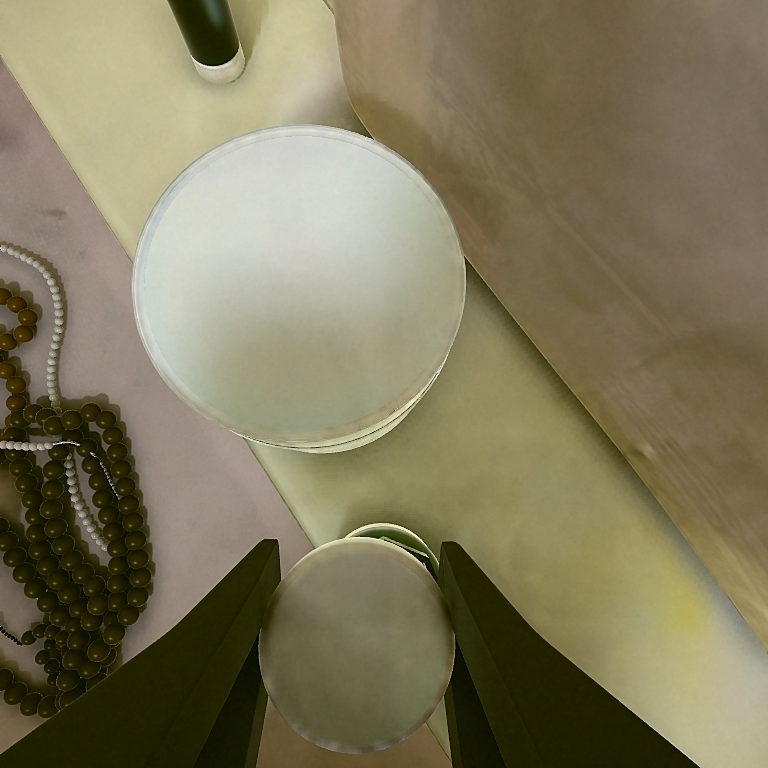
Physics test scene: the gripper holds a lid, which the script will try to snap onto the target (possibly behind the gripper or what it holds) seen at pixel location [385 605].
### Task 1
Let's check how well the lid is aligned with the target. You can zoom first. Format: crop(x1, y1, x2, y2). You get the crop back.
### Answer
crop(160, 448, 480, 768)
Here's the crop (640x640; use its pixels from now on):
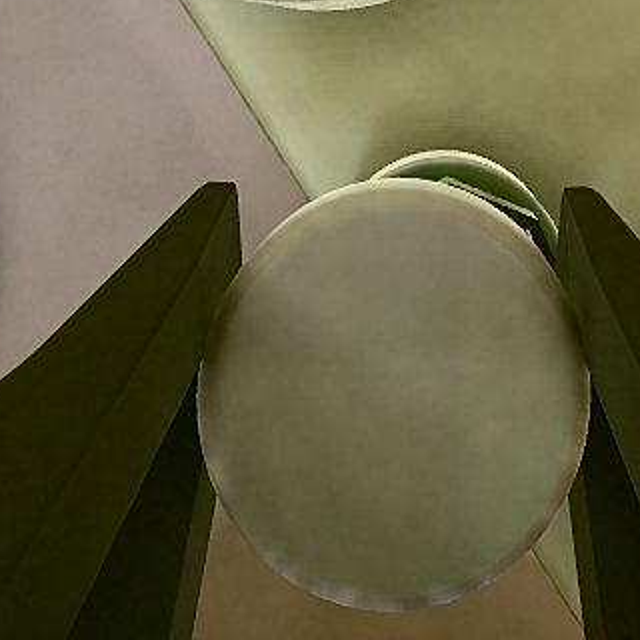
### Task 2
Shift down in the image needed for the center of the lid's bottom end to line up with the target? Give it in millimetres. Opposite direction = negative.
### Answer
0.3
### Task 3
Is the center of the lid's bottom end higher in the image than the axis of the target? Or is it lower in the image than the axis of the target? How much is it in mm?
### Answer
Higher, 0.3 mm
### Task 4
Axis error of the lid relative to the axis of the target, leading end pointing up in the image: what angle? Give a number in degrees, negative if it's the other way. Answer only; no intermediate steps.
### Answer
-1
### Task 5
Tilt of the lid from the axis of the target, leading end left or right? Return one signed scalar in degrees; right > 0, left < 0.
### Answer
1
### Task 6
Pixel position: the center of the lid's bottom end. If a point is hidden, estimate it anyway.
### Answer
(396, 367)
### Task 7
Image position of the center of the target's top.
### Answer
(450, 314)
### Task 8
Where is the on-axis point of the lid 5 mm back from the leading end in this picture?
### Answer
(395, 383)
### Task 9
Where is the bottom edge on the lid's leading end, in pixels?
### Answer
(395, 570)
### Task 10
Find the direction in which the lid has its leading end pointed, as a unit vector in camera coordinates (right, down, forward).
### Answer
[-0.02, 0.19, 0.98]
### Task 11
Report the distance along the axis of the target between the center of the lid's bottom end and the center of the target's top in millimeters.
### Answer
Unclear when looking along the axis: probably 16 to 30 mm. A look from the side would help.
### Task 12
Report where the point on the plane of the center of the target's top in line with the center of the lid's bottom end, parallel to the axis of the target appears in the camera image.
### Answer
(399, 311)
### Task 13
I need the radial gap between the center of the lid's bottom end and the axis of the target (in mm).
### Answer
5.5 mm
